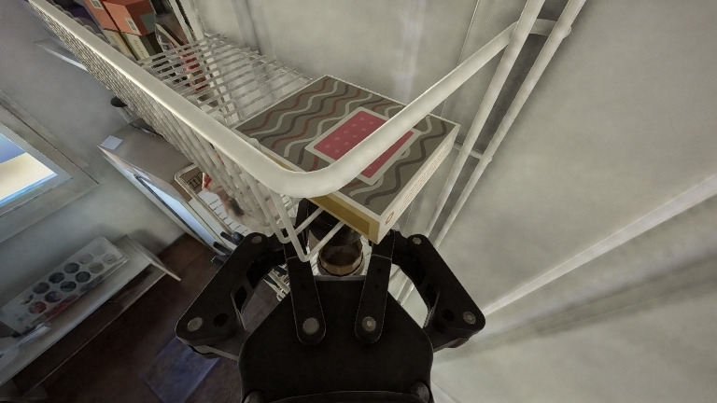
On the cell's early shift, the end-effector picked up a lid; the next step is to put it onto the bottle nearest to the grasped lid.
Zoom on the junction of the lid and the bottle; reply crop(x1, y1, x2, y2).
crop(300, 180, 400, 280)
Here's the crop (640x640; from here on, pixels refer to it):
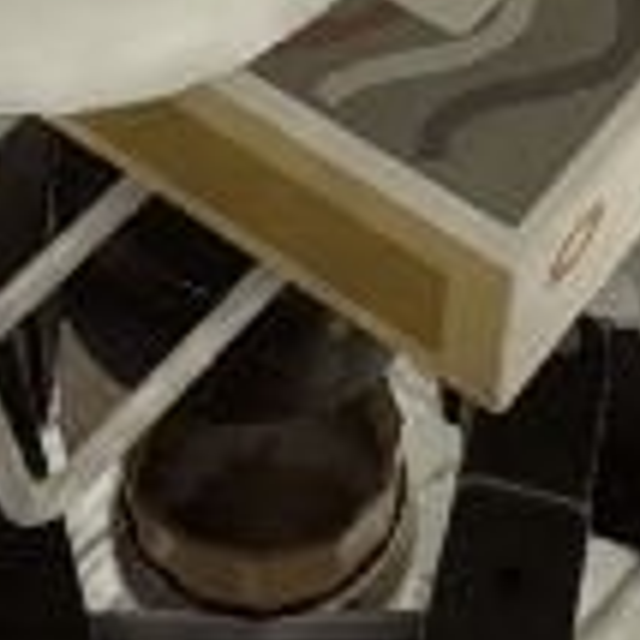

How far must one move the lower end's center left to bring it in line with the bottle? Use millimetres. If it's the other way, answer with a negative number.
-0.3

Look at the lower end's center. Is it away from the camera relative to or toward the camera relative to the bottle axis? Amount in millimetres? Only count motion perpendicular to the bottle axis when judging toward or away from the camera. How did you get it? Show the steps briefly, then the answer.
Lower end at (243, 259), bottle at (259, 427)
Gap along the axis ≈ 32.9 mm
Pushed straight on, it lands at (254, 393)
Its miss has a component of 33.8 px away from the camera
Scale that way ≈ 6.61 px/mm
Offset = 33.8 / 6.61 = 5.1 mm
So: Away, 5.1 mm
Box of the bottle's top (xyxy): [116, 305, 401, 561]
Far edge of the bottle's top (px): (249, 304)
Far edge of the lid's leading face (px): (232, 113)
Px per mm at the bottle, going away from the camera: 6.7
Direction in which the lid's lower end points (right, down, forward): [-0.10, 0.61, 0.78]
